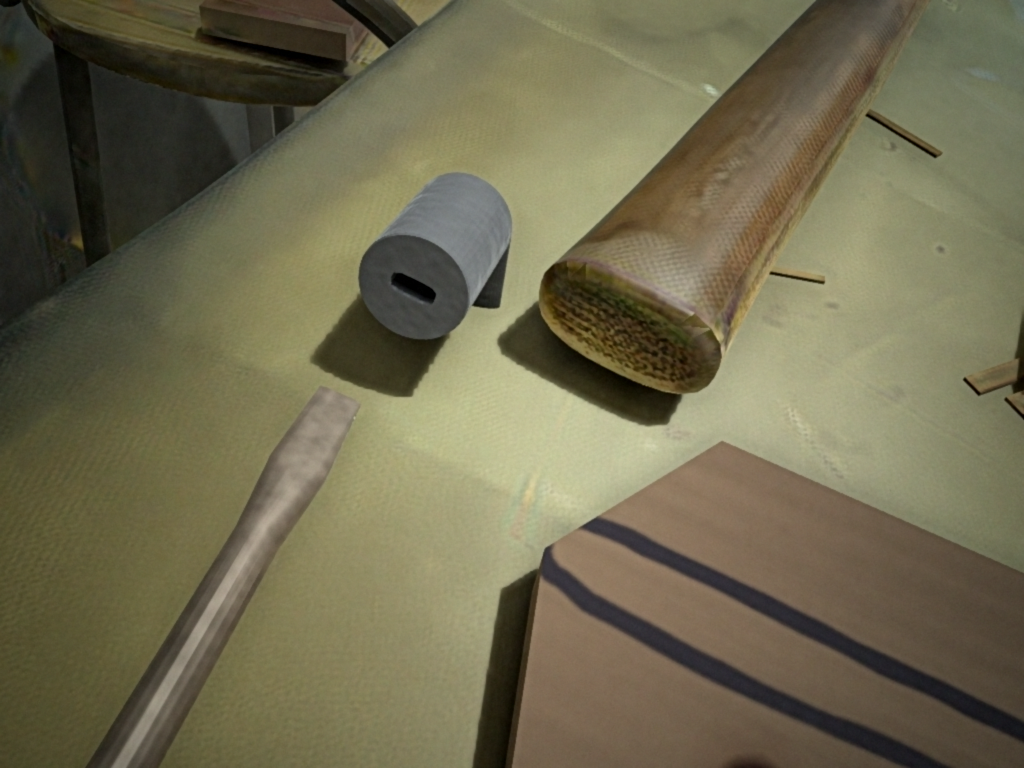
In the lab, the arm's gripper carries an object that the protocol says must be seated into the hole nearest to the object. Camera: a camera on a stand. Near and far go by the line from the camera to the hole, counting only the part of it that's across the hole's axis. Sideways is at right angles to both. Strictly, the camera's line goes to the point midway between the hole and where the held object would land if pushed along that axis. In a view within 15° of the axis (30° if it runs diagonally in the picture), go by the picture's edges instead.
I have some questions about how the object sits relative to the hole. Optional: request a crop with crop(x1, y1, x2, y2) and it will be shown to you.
crop(160, 190, 520, 550)
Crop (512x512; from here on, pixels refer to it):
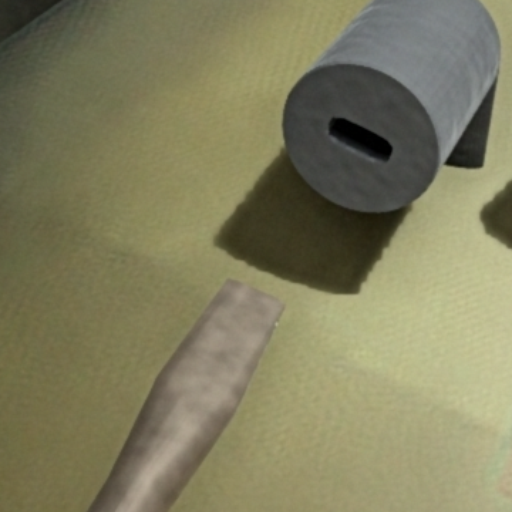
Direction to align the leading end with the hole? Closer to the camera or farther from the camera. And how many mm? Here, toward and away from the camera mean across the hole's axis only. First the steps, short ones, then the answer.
Leading end at (255, 294), hole at (359, 140)
Gap along the axis ≈ 32.0 mm
Pushed straight in, it lands at (355, 158)
Its miss has a component of 16.9 px farther from the camera
Scale that way ≈ 6.59 px/mm
Offset = 16.9 / 6.59 = 2.6 mm
So: 2.6 mm closer
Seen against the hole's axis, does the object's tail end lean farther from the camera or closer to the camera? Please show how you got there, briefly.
If it were straight, the object would be seen about 41° from end-on
It's seen about 39° from end-on
Its tail end leans 41 - 39 = 2° closer to the camera, so its leading end points farther from the camera
So: closer
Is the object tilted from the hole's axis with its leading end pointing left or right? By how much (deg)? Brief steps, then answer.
Leading end at (255, 294)
30 mm back along its center line: (146, 479)
If it were straight, that would be at (122, 476)
The difference has a component of 21.9 px right
At about 11.41 px/mm, that's 21.9 / 11.41 = 1.9 mm
Its tail end leans asin(1.9 / 30) = 4° that way, so its leading end points left
So: 4° left
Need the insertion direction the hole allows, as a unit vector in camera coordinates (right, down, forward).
[0.24, -0.53, 0.81]
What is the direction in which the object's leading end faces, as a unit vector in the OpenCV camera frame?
[0.17, -0.53, 0.83]
